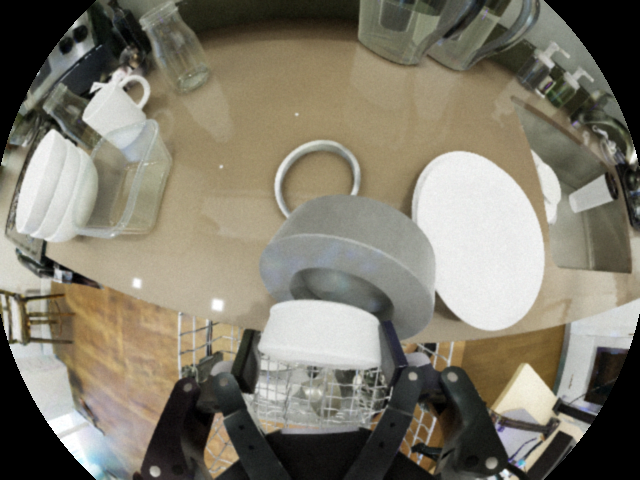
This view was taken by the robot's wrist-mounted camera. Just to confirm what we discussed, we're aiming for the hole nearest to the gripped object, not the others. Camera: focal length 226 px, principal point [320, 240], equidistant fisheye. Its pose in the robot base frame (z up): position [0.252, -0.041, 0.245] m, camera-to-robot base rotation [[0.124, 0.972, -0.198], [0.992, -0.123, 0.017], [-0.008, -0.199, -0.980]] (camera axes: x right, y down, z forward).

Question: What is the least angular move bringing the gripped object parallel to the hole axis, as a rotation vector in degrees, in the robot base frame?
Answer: [4, -8, -12]
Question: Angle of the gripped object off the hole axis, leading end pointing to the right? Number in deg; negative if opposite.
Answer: -14
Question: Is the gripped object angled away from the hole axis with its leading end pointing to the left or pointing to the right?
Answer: left
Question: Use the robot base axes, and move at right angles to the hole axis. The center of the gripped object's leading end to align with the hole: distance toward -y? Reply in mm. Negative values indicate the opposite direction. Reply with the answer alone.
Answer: -5.1
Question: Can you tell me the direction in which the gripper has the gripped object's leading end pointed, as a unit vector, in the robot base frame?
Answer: [-0.87, 0.24, -0.43]
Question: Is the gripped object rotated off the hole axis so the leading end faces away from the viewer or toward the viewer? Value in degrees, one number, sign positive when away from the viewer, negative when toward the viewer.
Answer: -7
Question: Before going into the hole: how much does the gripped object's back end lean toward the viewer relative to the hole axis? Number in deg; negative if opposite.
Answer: -7
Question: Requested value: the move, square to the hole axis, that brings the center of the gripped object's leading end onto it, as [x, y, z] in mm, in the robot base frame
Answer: [2.6, 5.1, 0.6]
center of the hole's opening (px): [339, 304]
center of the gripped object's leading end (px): [324, 318]
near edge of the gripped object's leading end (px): [332, 299]
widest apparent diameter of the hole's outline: 111 px
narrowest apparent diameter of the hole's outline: 55 px
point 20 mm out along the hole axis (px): [329, 330]
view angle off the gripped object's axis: 73 degrees
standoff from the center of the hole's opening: 13.0 mm
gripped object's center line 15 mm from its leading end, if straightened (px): [316, 338]
